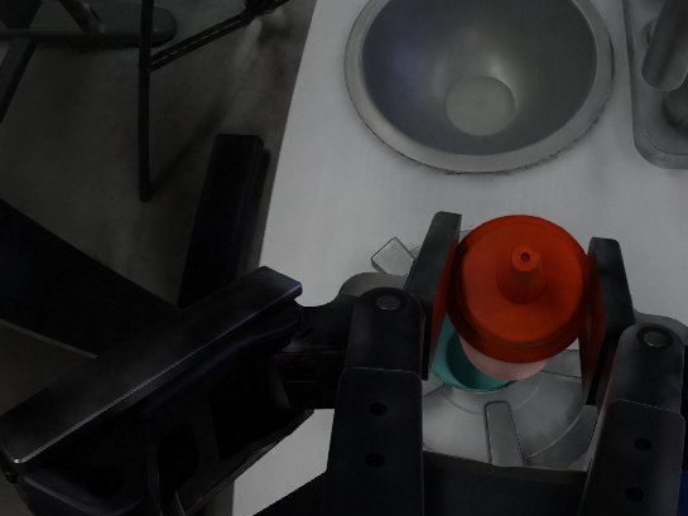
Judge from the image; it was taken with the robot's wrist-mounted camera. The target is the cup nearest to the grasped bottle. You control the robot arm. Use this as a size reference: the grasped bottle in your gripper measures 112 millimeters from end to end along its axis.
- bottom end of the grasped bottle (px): (509, 332)
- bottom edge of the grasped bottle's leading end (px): (508, 380)
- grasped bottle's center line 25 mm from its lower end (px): (511, 322)
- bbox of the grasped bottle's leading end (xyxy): [460, 284, 558, 380]
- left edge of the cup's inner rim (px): (417, 325)
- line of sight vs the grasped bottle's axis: 7 deg
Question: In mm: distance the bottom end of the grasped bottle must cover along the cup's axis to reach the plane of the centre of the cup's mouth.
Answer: Can't tell exactly when looking along the axis: roughly 2 to 27 mm. A side view would settle it.
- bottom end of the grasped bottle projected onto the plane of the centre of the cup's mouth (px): (508, 336)
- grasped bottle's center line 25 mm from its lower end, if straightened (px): (510, 317)
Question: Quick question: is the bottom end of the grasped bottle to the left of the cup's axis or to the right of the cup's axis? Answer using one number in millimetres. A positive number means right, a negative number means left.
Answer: 10.9
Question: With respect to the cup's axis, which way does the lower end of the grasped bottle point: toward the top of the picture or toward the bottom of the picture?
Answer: up
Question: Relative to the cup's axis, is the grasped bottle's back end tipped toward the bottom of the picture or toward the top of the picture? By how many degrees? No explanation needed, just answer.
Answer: 4 deg down
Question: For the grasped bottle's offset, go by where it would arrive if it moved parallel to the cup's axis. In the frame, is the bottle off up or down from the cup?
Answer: down
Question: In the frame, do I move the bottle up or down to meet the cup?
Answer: up
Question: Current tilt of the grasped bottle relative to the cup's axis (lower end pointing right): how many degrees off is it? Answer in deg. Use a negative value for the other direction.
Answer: -1
